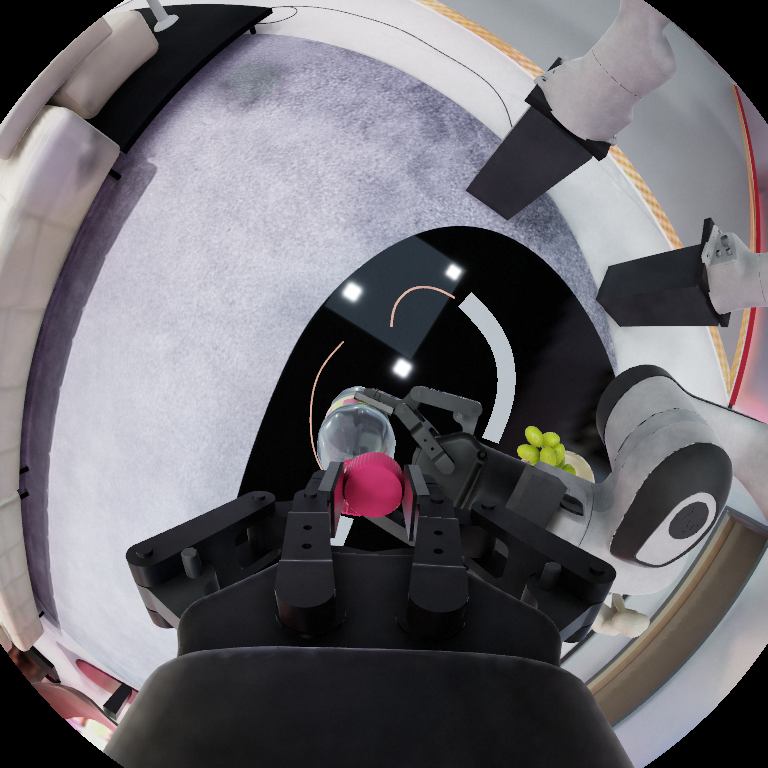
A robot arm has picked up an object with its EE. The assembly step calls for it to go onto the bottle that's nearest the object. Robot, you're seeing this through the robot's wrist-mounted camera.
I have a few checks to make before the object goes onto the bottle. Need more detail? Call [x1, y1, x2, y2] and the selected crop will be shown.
[300, 390, 450, 540]
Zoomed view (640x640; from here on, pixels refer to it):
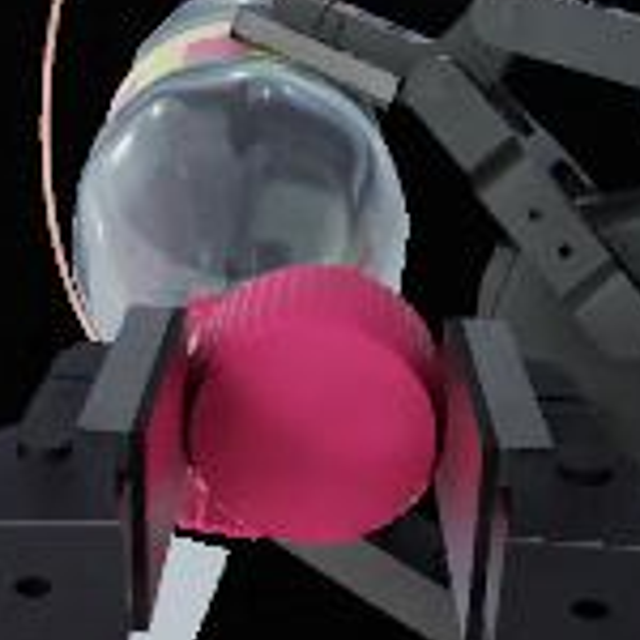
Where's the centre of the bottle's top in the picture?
x=234, y=457
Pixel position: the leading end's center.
x=315, y=382
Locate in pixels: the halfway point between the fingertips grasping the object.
x=314, y=412
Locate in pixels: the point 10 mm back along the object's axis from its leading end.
x=313, y=416
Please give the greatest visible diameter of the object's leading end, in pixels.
251
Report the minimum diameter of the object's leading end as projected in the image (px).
226
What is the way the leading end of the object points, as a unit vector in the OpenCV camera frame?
[-0.01, -0.11, 0.99]
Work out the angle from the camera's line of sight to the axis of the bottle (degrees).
28
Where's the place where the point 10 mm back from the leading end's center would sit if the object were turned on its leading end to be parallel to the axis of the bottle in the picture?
x=319, y=417
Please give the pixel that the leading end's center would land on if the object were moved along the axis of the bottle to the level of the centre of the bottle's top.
x=313, y=369
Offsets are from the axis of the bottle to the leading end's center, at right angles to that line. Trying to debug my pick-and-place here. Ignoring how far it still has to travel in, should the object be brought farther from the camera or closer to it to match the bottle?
Farther
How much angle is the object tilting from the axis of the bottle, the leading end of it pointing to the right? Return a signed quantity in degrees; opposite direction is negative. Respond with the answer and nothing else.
+4
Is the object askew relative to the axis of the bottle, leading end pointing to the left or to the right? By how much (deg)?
4 deg right
